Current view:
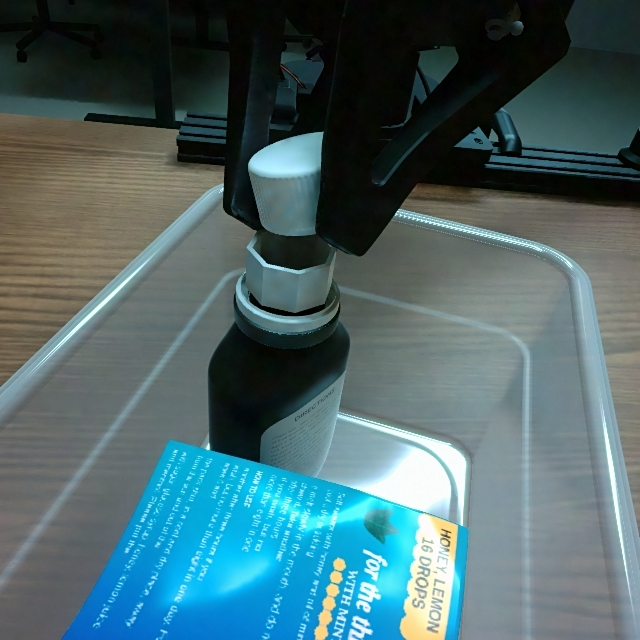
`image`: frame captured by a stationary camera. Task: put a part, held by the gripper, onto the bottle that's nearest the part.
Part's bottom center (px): [315, 209]
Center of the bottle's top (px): [292, 247]
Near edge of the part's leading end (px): [312, 235]
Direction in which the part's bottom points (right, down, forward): [0.18, 0.80, 0.57]
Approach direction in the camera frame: [-0.11, 0.76, 0.63]
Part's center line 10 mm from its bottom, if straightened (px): [319, 173]
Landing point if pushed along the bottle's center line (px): [311, 239]
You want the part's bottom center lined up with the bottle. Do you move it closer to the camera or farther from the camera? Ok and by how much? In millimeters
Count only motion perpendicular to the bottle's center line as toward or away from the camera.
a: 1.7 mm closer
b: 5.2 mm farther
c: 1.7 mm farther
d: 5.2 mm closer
d
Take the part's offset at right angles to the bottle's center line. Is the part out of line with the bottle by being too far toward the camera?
No
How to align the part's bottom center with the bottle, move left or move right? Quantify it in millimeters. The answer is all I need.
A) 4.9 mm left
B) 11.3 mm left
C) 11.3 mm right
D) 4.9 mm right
A
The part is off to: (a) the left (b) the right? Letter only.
b
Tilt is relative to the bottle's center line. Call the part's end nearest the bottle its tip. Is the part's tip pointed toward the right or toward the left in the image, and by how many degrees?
Toward the right, 17°
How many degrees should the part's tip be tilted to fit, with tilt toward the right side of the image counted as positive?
-17°
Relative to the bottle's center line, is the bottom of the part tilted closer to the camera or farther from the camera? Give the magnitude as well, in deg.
4° closer
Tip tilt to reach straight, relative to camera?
4° away from the camera.
